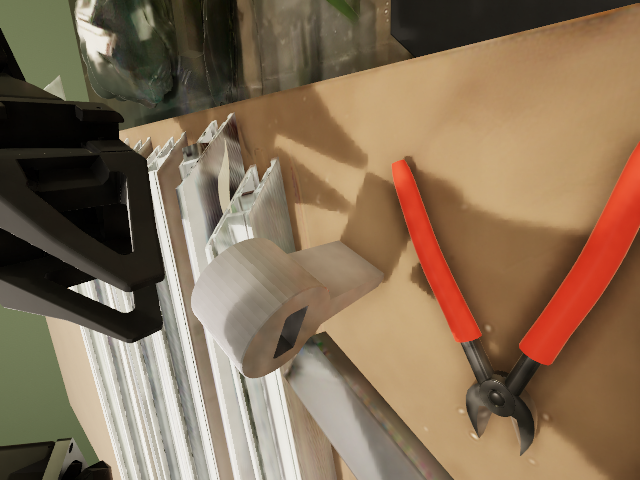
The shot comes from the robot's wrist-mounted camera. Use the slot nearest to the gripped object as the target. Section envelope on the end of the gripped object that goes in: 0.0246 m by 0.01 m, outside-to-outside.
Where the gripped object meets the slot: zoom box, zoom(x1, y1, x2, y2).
zoom(210, 250, 440, 480)
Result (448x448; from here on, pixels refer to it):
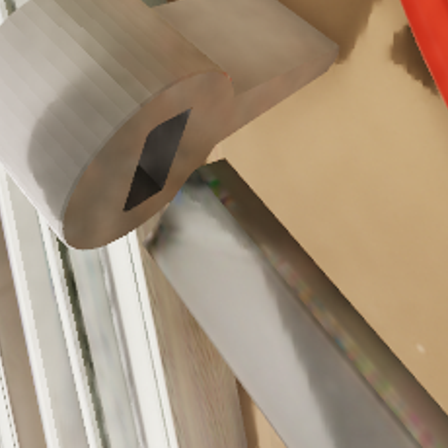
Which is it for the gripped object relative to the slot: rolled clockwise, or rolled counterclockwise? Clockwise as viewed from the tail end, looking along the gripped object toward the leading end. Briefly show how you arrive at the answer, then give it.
Across its leading end, its midline runs from x=155, y=240 to x=209, y=161
Matched to the slot, that would run from x=165, y=235 to x=199, y=165
So it's rolled about 14° clockwise
Answer: clockwise
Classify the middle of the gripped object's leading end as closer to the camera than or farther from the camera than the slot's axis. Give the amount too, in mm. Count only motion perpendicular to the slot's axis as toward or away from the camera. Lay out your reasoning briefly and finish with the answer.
Leading end at x=181, y=202, slot at x=156, y=162
Gap along the axis ≈ 10.0 mm
Pushed straight in, it lands at x=151, y=170
Its miss has a component of 1.8 px farther from the camera
Scale that way ≈ 1.75 px/mm
Offset = 1.8 / 1.75 = 1.0 mm
Answer: farther, 1.0 mm
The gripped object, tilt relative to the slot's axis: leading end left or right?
right
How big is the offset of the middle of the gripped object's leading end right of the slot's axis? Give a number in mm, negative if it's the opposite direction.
-2.0
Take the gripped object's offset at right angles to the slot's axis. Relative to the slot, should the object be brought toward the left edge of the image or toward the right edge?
It should be brought toward the right edge.
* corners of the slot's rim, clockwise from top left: x=148, y=129, x=192, y=107, x=162, y=189, x=121, y=215
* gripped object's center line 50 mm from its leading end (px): x=355, y=424
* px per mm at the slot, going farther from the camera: 1.8
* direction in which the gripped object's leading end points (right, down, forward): [-0.63, -0.59, 0.50]
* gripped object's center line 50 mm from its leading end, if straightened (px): x=373, y=402
